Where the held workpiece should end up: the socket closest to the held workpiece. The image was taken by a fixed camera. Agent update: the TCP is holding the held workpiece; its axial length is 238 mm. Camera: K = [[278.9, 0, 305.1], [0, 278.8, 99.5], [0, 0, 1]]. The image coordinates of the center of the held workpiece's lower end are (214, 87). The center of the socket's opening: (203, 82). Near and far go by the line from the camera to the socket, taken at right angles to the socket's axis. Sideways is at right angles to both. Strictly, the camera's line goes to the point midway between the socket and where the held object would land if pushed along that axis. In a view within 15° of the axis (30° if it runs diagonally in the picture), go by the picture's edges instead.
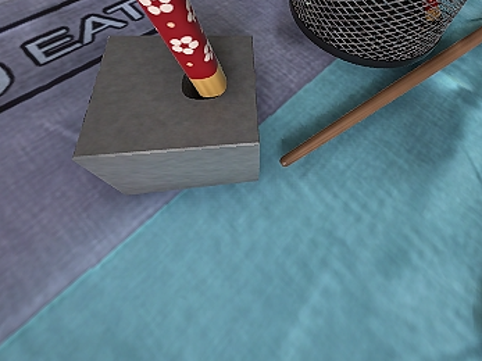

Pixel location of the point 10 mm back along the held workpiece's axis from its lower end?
(201, 64)

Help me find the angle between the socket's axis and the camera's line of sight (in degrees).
37

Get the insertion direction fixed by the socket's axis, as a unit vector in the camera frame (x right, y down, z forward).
[-0.15, 0.54, 0.83]

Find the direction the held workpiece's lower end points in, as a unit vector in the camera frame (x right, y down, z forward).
[0.04, 0.52, 0.85]

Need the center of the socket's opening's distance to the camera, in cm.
8.4 cm

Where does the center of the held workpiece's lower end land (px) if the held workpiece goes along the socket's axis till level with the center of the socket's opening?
(214, 90)

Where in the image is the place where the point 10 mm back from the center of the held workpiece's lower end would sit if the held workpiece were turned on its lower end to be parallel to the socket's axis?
(208, 63)

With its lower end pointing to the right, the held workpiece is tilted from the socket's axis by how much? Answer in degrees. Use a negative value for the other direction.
11

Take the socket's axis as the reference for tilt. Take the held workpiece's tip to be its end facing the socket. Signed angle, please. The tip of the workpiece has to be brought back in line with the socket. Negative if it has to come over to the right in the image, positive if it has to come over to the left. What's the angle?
11°

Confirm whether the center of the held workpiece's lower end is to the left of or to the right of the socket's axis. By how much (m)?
0.0023 m right

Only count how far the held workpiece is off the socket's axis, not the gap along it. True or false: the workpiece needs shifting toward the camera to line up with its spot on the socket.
False

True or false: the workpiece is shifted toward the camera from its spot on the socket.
True

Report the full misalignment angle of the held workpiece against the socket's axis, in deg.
11
